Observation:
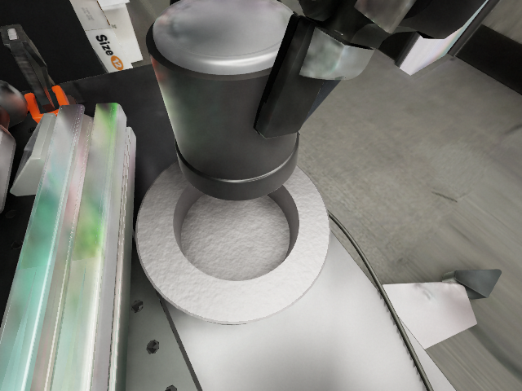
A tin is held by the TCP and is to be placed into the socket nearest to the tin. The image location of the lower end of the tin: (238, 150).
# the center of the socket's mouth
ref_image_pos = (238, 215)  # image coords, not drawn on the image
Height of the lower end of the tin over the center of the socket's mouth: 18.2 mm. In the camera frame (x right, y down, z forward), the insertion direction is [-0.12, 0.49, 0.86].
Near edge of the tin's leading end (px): (234, 201)
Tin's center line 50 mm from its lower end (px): (232, 75)
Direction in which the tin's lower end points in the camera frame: [-0.02, 0.51, 0.86]
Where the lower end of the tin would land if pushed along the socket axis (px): (237, 167)
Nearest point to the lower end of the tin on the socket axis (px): (239, 202)
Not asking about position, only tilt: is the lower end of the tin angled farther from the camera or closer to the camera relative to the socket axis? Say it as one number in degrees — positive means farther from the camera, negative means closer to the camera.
-1.3
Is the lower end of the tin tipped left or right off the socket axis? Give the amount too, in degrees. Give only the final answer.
Right, 5.7°
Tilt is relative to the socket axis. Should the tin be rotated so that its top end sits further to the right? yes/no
yes
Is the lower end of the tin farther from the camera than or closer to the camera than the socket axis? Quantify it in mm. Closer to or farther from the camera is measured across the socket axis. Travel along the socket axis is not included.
Farther, 37 mm
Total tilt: 5.8°
